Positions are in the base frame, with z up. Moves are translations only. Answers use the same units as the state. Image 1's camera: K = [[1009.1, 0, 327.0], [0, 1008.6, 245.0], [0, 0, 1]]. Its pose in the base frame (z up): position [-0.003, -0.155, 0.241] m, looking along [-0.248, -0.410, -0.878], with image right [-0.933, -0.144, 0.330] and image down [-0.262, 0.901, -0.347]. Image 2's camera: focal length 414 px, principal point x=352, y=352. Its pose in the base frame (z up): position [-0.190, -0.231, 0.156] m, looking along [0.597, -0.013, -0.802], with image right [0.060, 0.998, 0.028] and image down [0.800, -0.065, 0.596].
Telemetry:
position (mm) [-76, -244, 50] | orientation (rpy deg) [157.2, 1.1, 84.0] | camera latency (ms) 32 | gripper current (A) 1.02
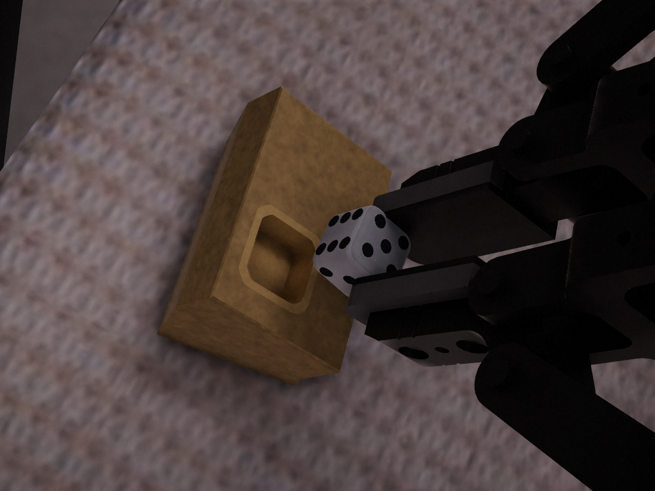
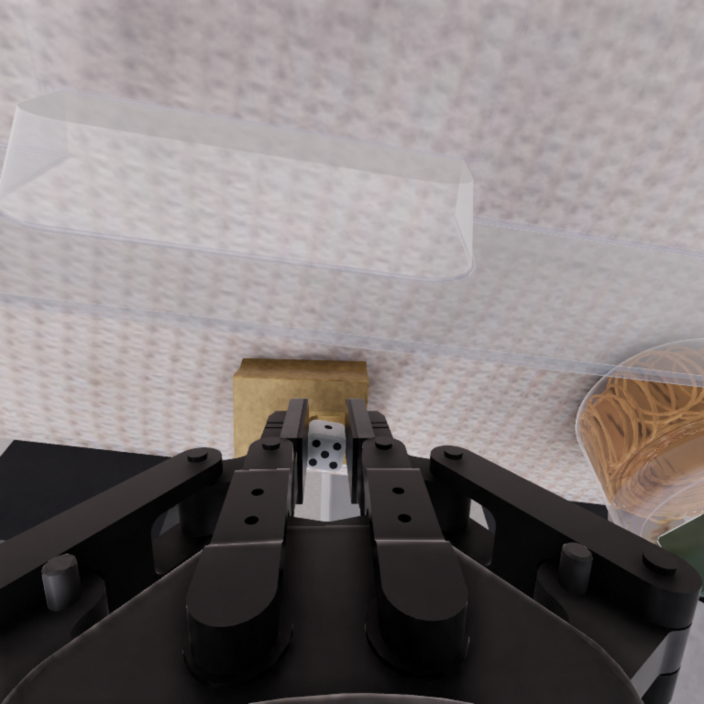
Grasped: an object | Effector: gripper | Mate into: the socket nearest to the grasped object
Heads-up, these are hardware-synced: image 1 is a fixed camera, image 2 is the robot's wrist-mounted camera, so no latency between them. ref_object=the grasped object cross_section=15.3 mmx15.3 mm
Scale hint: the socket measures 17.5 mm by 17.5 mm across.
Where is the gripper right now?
[-76, -244, 50]

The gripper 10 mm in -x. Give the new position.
[-86, -244, 50]

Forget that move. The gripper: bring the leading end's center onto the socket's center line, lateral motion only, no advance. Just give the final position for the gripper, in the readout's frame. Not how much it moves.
[-71, -244, 52]
